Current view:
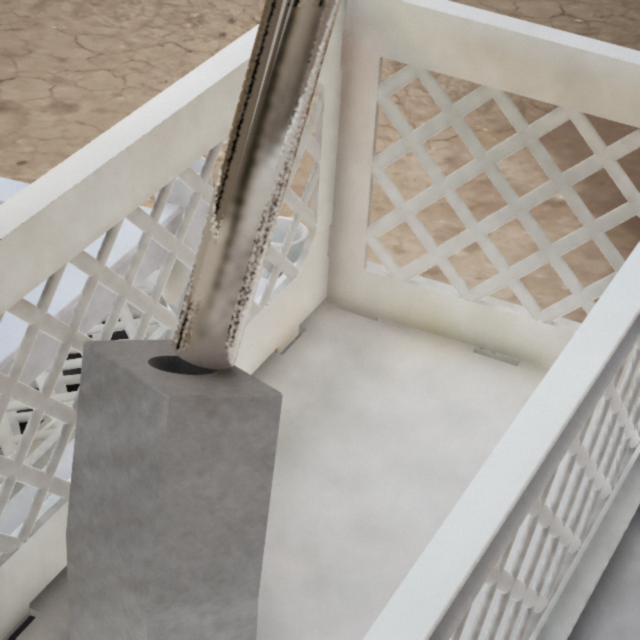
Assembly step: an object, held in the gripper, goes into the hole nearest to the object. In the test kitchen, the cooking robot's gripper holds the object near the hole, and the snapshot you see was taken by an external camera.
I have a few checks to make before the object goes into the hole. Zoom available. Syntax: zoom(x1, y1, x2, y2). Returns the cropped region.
zoom(80, 150, 360, 430)
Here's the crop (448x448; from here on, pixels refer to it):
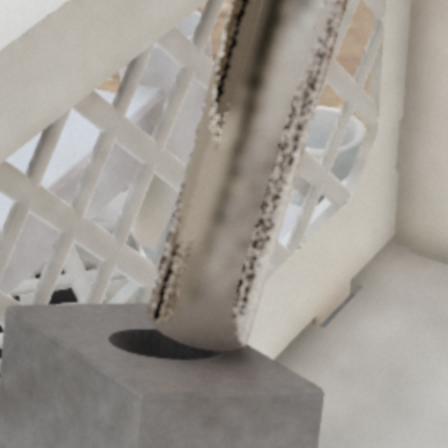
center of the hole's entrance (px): (165, 344)
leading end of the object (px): (197, 325)
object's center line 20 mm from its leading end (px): (232, 203)
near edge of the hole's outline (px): (163, 358)
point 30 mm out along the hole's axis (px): (187, 143)
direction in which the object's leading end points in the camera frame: [-0.27, 0.88, 0.38]
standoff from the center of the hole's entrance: 3 mm
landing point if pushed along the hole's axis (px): (195, 344)
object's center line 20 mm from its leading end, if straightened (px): (212, 192)
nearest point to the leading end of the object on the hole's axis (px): (167, 325)
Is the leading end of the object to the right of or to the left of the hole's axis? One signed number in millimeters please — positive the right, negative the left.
+4
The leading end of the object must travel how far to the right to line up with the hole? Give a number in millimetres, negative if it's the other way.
-4
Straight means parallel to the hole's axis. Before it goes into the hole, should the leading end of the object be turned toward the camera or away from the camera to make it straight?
toward
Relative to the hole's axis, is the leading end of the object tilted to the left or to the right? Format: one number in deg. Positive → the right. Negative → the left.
-9
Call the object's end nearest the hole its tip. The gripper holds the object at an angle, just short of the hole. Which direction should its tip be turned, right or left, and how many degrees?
Right, 9 degrees
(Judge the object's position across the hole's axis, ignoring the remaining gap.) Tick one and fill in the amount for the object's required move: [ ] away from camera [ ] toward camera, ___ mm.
Toward camera, 2 mm
